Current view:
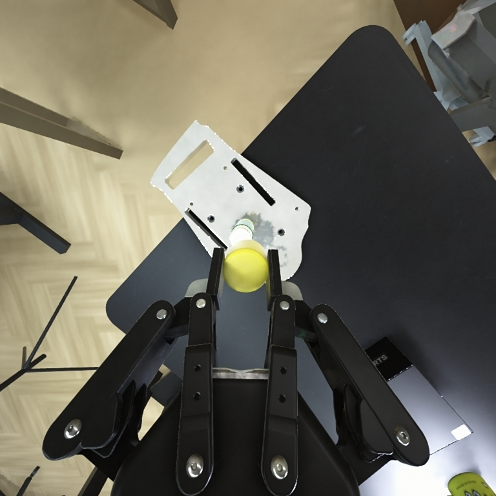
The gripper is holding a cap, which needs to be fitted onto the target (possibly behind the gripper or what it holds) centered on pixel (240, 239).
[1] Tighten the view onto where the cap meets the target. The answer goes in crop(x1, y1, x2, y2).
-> crop(200, 200, 300, 300)
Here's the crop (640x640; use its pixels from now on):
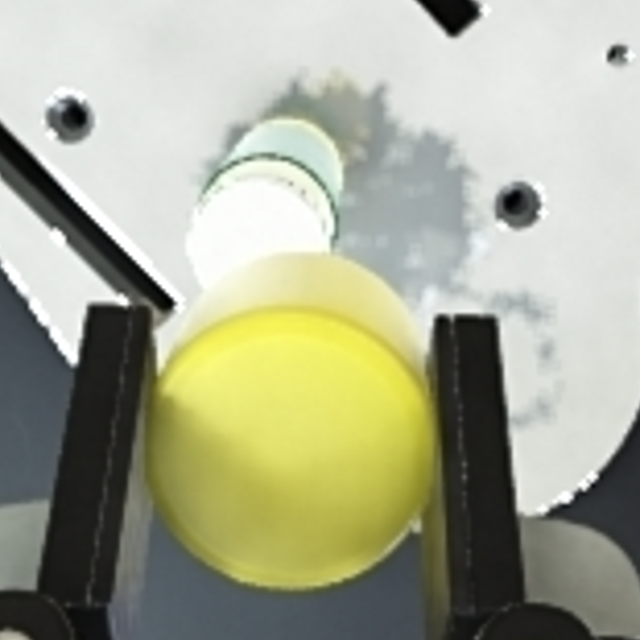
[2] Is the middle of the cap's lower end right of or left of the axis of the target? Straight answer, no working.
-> right
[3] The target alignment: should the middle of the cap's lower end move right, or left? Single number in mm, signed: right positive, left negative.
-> -10.6
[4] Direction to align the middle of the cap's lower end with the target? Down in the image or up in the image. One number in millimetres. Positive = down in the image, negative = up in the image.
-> -0.9
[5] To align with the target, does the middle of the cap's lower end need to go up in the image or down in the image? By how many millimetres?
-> up, 0.9 mm
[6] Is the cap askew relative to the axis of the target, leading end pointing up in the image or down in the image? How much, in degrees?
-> 0 degrees
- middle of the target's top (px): [257, 248]
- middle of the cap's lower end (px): [299, 372]
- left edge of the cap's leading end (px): [174, 371]
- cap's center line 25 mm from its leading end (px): [290, 441]
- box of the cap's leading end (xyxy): [174, 250, 424, 489]
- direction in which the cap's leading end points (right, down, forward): [0.03, -0.24, 0.97]
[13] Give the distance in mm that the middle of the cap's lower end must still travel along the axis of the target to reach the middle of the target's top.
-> Hard to tell from nearly end-on: probably 74 to 98 mm. A side view would settle it.
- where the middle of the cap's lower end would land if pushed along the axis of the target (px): [314, 253]
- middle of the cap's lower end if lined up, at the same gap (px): [213, 365]
